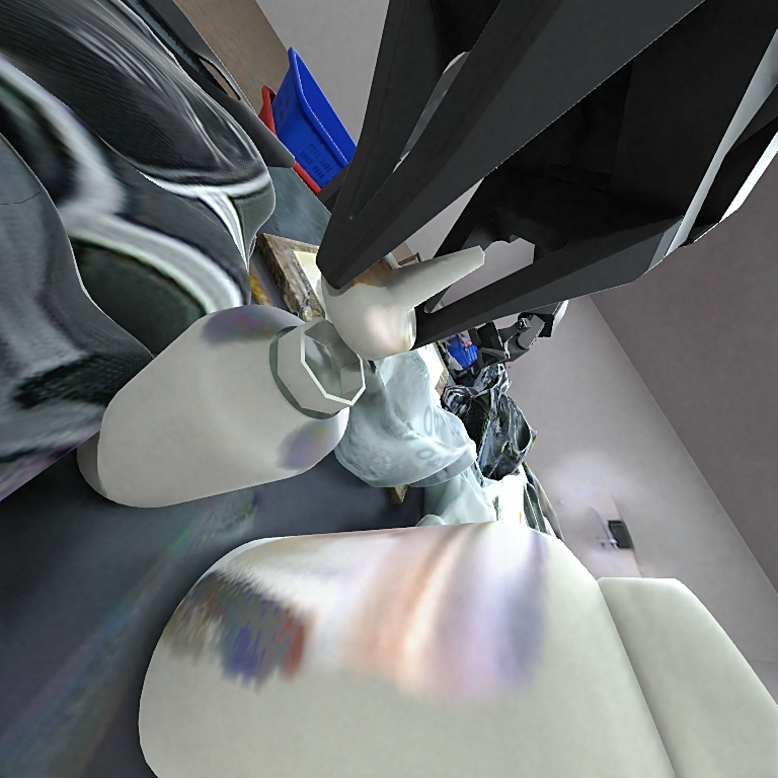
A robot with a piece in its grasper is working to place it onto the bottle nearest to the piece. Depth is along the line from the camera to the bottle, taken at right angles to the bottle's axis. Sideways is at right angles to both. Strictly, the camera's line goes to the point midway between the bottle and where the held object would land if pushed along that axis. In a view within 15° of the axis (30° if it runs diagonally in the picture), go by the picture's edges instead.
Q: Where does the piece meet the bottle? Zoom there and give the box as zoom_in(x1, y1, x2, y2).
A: zoom_in(260, 140, 580, 460)
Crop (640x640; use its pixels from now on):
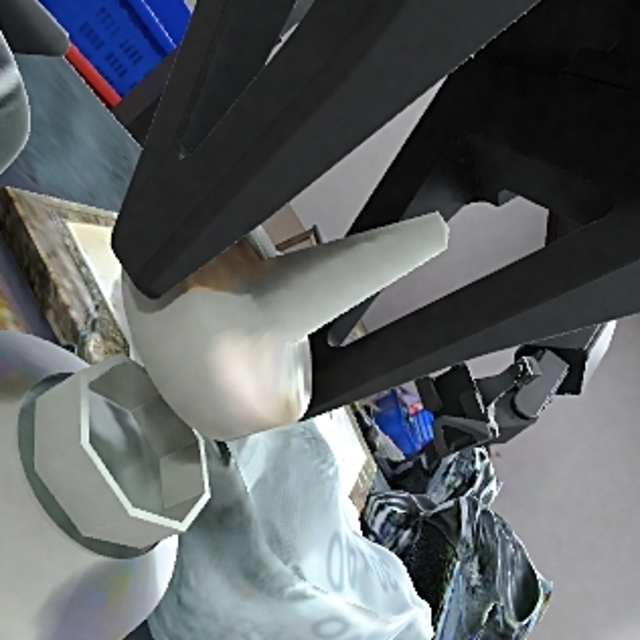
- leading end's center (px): (198, 338)
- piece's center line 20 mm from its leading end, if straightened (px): (299, 278)
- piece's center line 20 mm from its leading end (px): (301, 292)
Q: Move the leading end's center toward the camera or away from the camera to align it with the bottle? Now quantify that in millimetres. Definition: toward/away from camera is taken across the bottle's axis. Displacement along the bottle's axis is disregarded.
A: 13.1 mm toward
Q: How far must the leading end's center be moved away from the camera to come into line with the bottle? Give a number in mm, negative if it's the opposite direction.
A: -13.1
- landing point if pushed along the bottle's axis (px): (155, 364)
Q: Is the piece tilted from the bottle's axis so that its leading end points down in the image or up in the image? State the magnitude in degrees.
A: 6° up
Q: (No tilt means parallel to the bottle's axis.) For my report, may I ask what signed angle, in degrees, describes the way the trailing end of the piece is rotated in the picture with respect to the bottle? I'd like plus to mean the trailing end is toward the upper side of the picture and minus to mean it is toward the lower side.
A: -6°
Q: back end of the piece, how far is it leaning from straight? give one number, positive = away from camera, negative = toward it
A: -6°
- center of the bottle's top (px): (153, 440)
